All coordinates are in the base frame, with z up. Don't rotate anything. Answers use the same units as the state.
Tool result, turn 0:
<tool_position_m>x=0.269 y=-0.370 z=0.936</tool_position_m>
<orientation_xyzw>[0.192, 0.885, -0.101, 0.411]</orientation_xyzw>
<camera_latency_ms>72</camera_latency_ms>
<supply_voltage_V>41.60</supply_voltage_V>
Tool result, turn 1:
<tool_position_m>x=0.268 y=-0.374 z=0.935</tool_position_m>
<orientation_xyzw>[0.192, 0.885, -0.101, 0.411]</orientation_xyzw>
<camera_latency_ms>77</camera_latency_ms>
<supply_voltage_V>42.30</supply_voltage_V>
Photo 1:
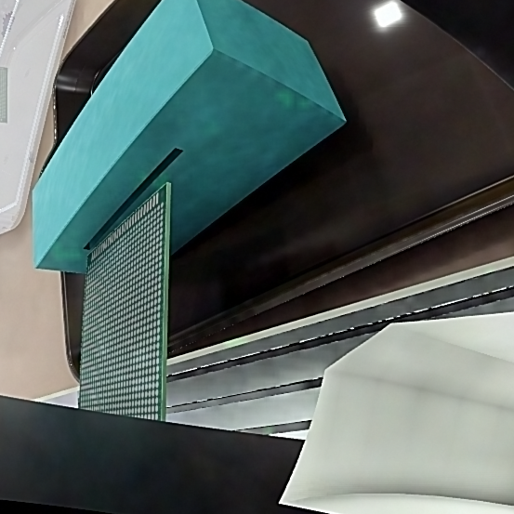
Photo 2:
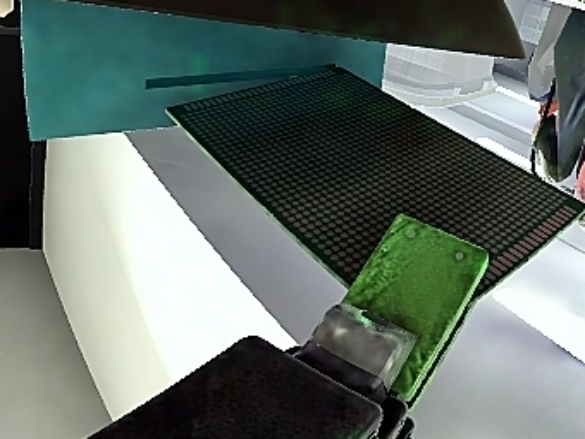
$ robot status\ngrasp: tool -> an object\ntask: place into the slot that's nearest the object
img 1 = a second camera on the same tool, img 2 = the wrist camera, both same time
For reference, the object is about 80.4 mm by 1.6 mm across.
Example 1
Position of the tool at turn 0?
x=0.269 y=-0.370 z=0.936
